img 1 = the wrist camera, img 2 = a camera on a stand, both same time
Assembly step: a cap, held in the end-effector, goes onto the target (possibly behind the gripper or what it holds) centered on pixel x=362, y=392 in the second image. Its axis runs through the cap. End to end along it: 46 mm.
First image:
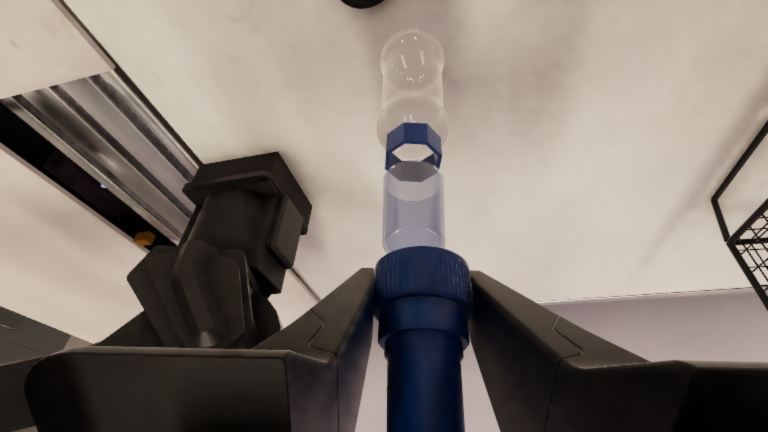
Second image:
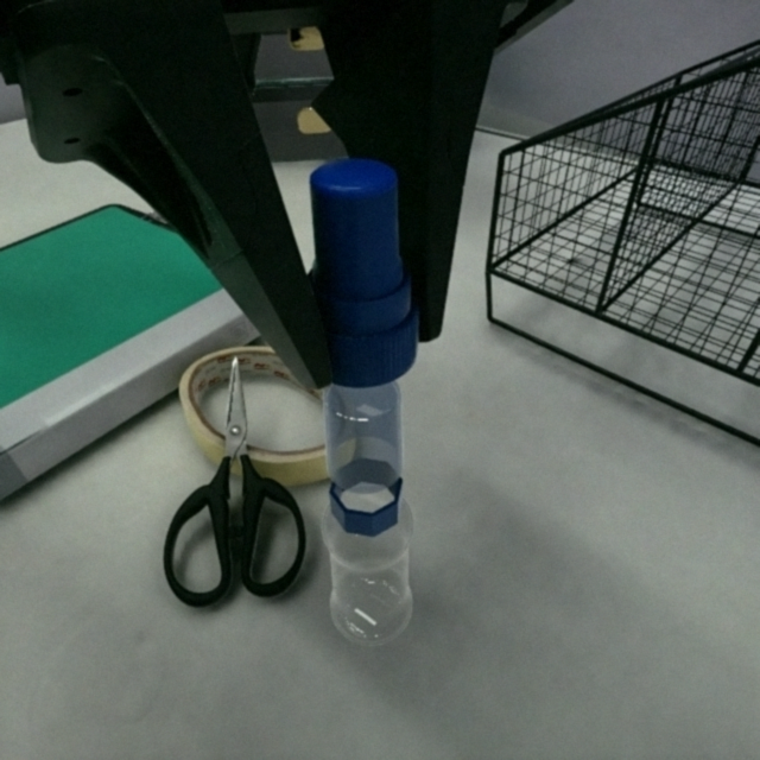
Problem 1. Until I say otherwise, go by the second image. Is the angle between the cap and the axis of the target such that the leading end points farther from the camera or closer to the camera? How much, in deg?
closer, 1°
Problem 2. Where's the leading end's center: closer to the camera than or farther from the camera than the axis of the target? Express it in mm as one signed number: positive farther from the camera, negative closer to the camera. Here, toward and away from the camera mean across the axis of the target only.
3.3
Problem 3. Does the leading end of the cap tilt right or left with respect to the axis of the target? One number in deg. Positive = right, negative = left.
0
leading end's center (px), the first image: (421, 271)
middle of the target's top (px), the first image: (413, 246)
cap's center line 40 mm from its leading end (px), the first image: (425, 423)
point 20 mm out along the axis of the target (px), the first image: (414, 304)
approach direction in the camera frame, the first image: [0.04, -0.78, 0.62]
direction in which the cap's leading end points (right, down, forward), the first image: [0.04, -0.78, 0.63]
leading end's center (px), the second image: (361, 352)
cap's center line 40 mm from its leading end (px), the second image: (354, 197)
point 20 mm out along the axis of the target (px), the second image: (359, 329)
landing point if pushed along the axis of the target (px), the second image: (363, 383)
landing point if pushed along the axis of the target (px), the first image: (420, 242)
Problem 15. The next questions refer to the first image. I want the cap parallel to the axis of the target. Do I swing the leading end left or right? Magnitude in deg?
0°
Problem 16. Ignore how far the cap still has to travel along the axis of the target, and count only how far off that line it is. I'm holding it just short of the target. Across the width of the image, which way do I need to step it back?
To the left.
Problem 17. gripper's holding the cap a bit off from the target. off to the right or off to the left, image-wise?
to the right
